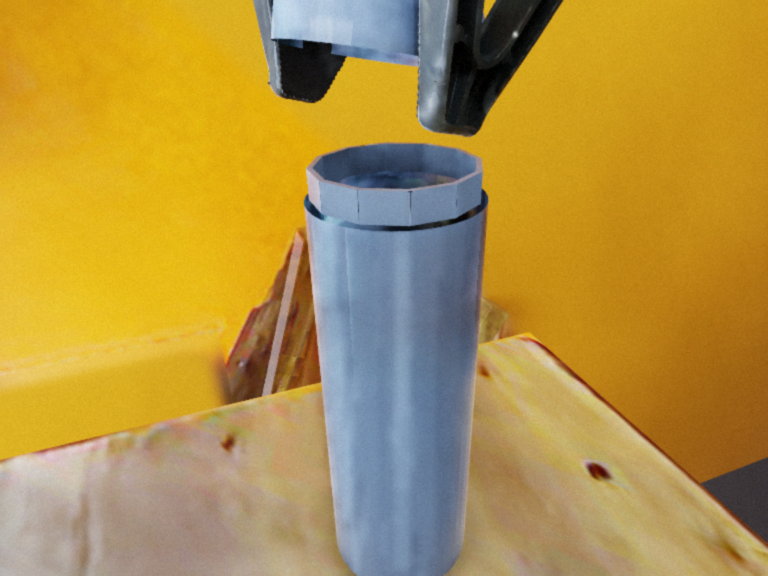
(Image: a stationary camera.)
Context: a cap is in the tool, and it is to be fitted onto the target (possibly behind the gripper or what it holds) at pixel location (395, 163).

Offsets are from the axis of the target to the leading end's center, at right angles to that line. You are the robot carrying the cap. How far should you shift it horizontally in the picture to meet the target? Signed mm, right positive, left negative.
+4 mm

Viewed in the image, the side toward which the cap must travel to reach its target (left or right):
Right

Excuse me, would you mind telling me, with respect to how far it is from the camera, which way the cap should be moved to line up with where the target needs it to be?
Farther from the camera

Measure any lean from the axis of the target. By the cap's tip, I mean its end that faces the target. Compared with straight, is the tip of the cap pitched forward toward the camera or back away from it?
The tip is pitched forward toward the camera.

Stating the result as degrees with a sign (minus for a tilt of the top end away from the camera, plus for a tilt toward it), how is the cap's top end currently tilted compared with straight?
-9°

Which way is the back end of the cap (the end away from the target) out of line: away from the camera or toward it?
Away from the camera

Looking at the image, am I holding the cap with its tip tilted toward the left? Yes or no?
Yes

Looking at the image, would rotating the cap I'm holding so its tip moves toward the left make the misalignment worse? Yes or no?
Yes
